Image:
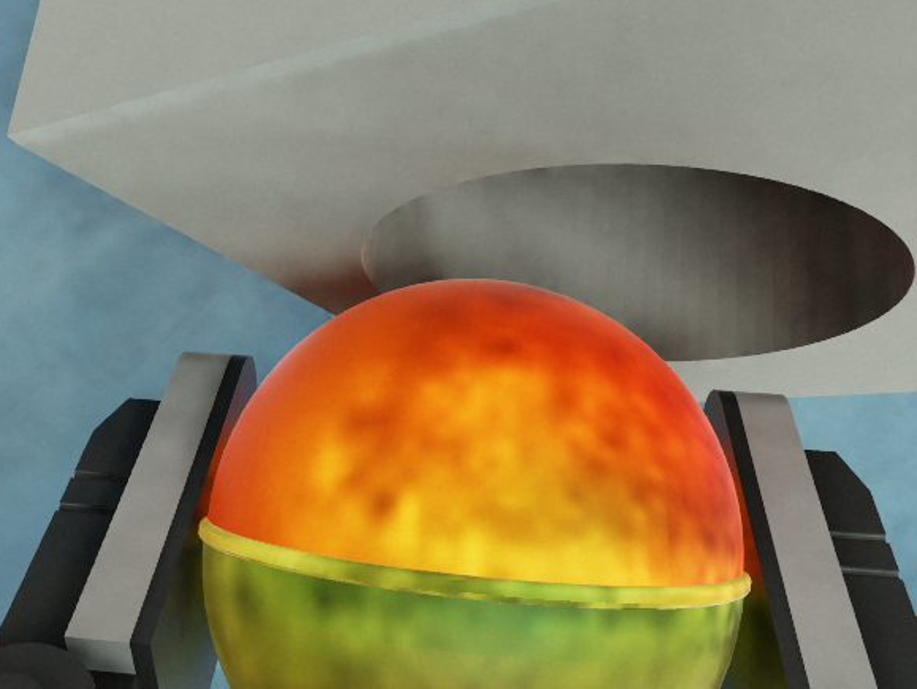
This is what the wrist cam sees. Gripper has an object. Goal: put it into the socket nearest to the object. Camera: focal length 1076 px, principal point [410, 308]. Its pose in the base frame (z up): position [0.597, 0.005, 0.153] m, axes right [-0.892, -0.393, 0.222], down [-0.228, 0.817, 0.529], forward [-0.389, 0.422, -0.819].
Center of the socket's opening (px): [623, 284]
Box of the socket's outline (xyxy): [363, 164, 914, 361]
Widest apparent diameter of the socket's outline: 552 px
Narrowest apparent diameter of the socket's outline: 197 px
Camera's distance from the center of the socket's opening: 10.6 cm
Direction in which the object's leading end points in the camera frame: [0.09, -0.99, 0.09]
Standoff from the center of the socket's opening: 2 mm
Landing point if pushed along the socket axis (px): [494, 263]
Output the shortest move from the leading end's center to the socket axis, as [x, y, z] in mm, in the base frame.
[-12.4, -2.6, 2.4]
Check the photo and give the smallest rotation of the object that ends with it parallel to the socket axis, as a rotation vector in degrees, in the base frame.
[12, 5, -4]
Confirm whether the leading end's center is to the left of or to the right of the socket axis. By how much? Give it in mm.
Left, 12 mm
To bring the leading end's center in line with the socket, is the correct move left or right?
Right
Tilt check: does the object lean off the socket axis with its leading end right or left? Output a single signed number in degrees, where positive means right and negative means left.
1
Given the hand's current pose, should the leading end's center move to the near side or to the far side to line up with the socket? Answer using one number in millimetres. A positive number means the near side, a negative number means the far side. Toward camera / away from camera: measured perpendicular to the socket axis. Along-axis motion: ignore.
-4
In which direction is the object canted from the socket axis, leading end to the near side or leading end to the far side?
Near side
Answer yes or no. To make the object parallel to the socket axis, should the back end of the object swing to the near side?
Yes
